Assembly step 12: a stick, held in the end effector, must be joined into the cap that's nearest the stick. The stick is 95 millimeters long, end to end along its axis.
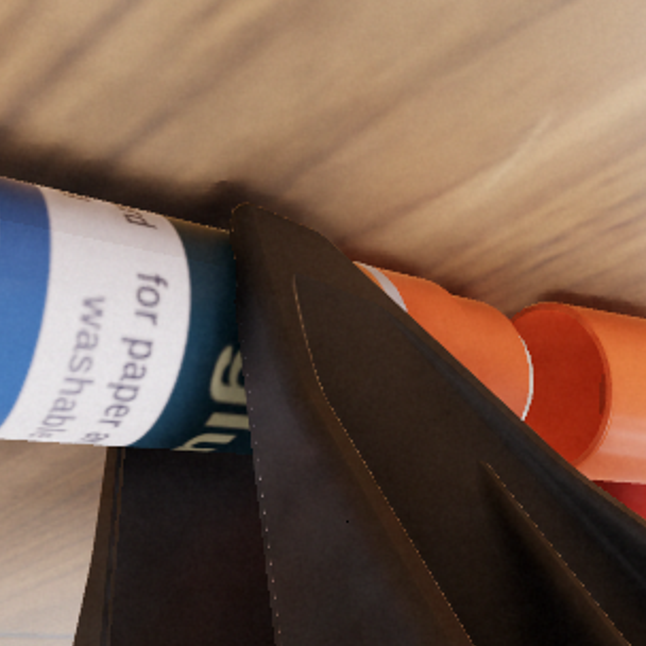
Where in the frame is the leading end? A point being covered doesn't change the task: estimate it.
x=476, y=379
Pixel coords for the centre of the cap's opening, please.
x=541, y=386
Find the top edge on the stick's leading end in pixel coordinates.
x=482, y=311
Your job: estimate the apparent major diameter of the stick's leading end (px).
139
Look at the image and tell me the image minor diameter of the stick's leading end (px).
113
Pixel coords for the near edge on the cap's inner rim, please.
x=606, y=394
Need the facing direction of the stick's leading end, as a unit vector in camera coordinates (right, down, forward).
[0.84, 0.21, 0.50]
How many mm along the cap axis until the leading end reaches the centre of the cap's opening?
10.0 mm
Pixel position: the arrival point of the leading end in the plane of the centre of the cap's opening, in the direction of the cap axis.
x=528, y=386
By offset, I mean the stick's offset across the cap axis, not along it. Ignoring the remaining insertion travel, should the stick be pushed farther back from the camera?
No.
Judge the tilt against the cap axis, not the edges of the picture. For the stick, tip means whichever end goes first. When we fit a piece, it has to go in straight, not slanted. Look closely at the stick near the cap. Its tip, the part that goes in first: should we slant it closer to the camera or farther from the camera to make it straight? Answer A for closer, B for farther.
A
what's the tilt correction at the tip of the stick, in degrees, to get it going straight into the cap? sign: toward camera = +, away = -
+11°
